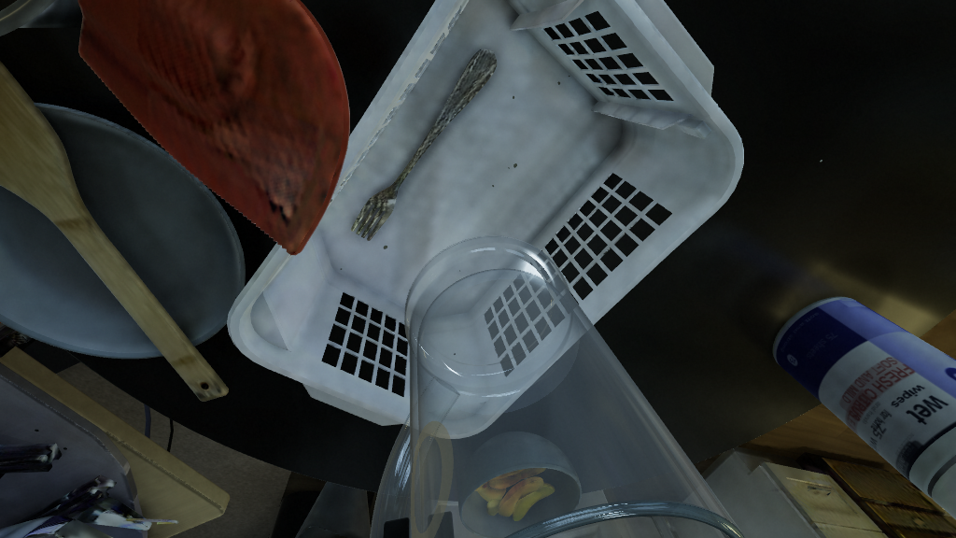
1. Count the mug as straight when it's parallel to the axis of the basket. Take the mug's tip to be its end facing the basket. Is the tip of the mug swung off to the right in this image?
No.
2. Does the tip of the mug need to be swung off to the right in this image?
Yes.
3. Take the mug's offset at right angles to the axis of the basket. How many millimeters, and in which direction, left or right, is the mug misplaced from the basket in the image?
7.8 mm, left
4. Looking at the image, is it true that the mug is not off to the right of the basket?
Yes
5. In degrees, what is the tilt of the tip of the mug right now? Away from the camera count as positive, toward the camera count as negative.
+4°
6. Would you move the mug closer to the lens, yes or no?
Yes
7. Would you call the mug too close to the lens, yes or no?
No
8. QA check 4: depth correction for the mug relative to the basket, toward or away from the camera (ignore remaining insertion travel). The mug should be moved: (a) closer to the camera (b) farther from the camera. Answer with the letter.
a
